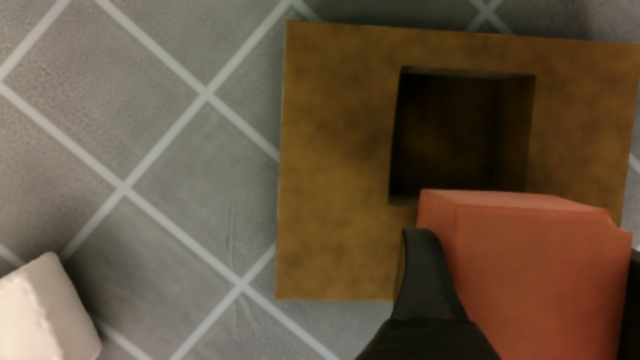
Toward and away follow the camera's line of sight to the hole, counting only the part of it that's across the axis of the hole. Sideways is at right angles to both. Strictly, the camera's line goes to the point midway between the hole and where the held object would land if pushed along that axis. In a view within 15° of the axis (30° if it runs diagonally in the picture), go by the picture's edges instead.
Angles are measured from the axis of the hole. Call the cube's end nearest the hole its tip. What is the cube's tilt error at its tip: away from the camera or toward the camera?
The tip is off by 6.0° away from the camera.
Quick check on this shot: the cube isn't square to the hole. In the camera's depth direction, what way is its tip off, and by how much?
Away from the camera, 6.0°
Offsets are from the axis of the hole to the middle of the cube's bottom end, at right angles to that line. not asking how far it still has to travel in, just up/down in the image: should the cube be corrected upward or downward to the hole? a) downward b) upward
b
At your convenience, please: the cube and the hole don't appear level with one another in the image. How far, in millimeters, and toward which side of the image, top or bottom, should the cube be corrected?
Toward the top, 27 mm
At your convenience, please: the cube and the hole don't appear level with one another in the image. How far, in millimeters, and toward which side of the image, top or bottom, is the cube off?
Toward the bottom, 27 mm
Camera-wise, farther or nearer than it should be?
Farther
